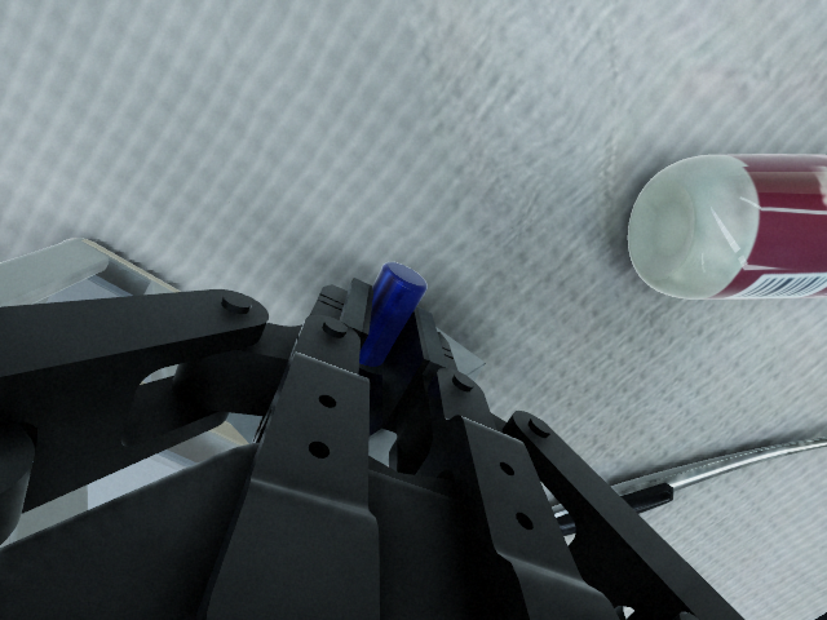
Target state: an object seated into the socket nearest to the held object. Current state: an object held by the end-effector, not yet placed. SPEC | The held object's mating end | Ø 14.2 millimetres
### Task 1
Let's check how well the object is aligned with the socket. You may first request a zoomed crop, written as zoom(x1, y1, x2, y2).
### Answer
zoom(230, 240, 420, 430)
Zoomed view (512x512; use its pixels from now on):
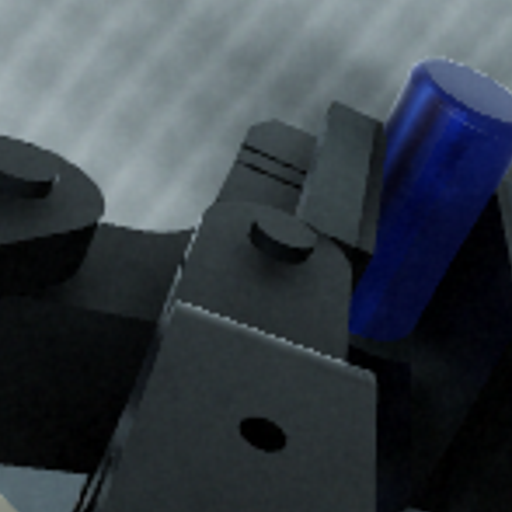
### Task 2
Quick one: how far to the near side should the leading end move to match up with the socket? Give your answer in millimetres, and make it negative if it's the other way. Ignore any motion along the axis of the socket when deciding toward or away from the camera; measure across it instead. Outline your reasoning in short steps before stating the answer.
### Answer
Leading end at (360, 301), socket at (370, 310)
Gap along the axis ≈ 0.8 mm
Pushed straight in, it lands at (357, 307)
Its miss has a component of 2.6 px to the near side
Scale that way ≈ 3.83 px/mm
Offset = 2.6 / 3.83 = 0.7 mm
Answer: -0.7
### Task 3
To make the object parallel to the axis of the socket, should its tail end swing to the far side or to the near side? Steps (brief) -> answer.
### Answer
Leading end at (360, 301)
30 mm back along its center line: (476, 91)
If it were straight, that would be at (475, 84)
The difference has a component of 5.1 px to the near side
At about 2.23 px/mm, that's 5.1 / 2.23 = 2.3 mm
Its tail end leans asin(2.3 / 30) = 4° that way, so its leading end points to the far side
Answer: Far side
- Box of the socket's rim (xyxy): [294, 263, 442, 362]
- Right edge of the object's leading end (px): (412, 329)
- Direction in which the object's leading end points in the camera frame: [-0.47, 0.80, 0.38]
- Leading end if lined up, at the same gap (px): (373, 305)
